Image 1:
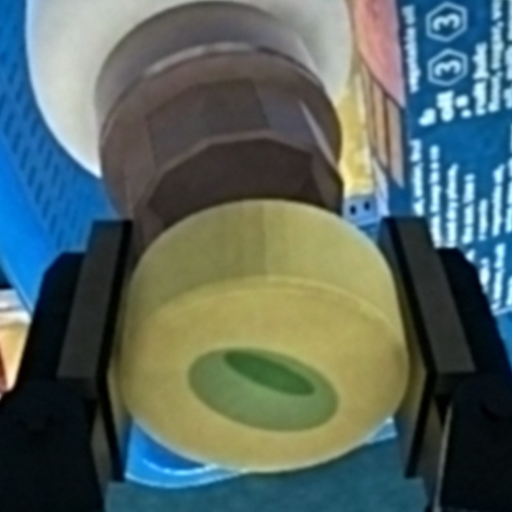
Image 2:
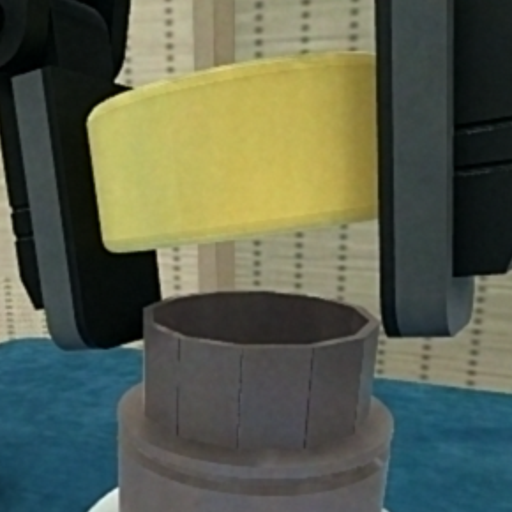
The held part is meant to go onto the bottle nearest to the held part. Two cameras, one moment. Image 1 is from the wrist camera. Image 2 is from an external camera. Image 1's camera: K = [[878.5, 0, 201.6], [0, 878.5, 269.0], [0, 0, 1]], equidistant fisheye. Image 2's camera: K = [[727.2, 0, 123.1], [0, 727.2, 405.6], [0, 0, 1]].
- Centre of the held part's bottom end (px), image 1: (261, 301)
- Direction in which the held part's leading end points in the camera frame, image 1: [0.02, -0.67, 0.75]
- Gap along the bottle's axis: 12.6 mm
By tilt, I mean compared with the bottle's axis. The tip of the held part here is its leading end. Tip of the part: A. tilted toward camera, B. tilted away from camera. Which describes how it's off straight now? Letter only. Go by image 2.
A
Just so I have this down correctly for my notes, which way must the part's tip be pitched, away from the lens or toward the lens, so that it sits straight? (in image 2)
Away
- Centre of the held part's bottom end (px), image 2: (251, 233)
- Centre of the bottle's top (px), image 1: (241, 219)
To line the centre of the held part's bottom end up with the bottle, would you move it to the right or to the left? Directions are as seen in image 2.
Right
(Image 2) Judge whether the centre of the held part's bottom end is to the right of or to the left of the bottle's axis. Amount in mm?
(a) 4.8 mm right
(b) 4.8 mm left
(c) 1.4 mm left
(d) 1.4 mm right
c
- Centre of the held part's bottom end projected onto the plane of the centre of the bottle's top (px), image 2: (247, 324)
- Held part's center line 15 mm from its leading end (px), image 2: (241, 116)
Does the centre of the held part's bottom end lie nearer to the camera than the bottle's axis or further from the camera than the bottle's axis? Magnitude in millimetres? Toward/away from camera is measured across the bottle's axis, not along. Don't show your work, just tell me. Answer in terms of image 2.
Nearer, 5.6 mm
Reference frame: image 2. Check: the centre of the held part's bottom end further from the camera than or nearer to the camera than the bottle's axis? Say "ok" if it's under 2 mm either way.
Nearer
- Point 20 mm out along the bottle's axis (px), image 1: (267, 312)
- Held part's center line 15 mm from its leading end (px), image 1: (264, 375)
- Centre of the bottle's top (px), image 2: (257, 314)
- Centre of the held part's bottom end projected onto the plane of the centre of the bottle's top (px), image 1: (245, 245)
